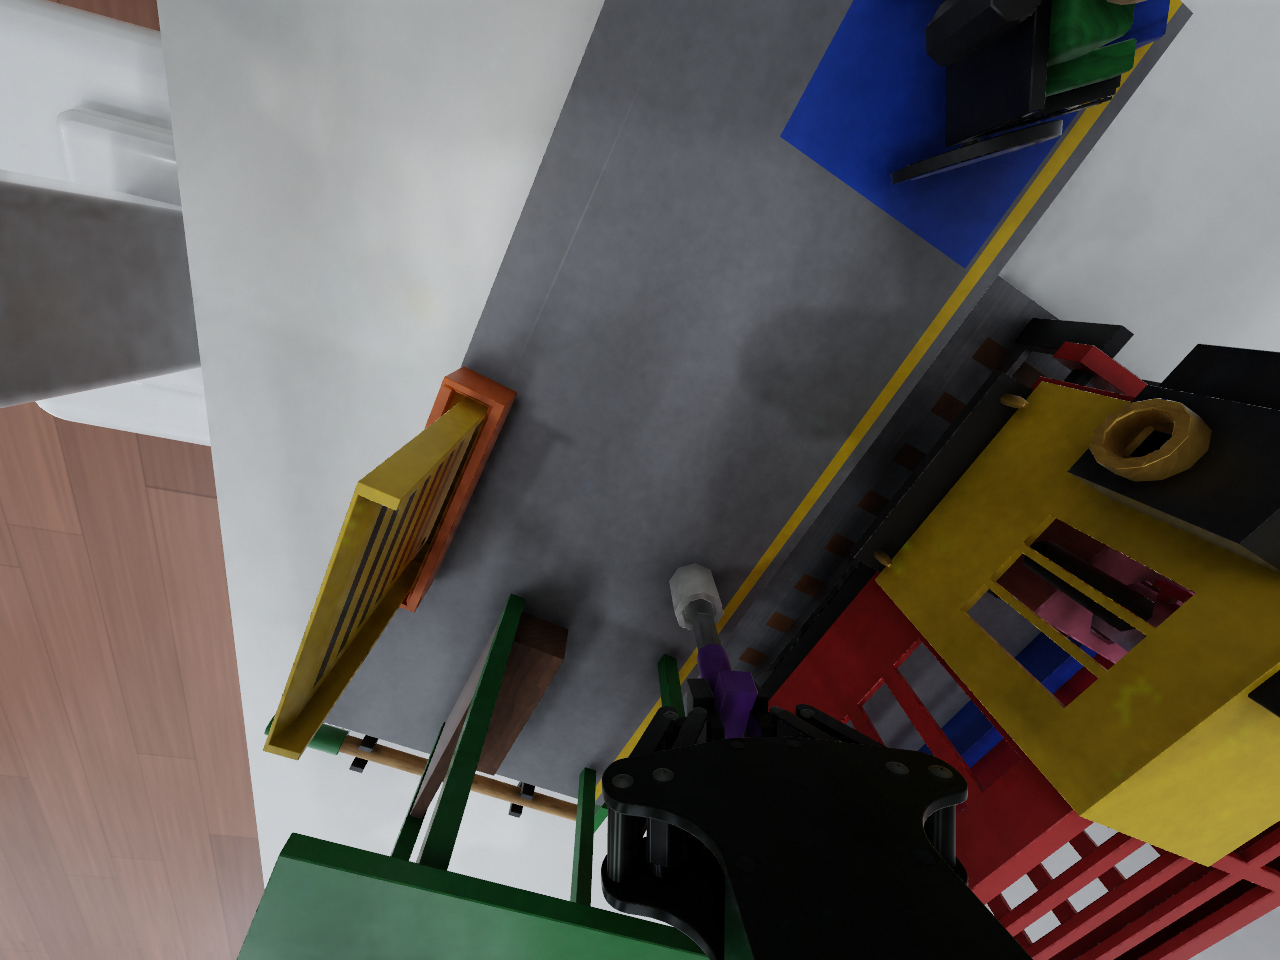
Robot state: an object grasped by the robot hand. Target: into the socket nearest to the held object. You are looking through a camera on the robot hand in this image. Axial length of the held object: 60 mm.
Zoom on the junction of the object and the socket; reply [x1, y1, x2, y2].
[650, 570, 750, 670]
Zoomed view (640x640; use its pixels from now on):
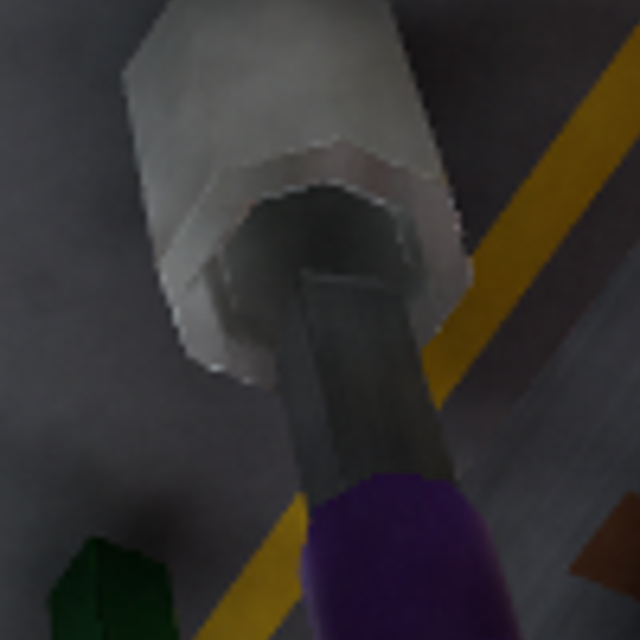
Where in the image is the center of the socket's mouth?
(316, 273)
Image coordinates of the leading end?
(331, 304)
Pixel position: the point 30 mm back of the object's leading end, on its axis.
(409, 611)
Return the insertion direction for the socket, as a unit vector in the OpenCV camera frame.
[-0.05, -0.38, 0.92]
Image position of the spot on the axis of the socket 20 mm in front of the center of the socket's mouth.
(364, 465)
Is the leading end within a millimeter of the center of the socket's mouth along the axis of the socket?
yes
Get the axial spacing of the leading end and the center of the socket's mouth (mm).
0.5 mm
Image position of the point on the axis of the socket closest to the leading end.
(317, 277)
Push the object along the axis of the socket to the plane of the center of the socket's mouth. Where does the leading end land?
(330, 300)
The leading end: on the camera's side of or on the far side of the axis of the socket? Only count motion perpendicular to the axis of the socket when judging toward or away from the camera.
far side
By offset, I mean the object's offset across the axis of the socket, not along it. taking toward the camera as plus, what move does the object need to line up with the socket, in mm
+2.6 mm
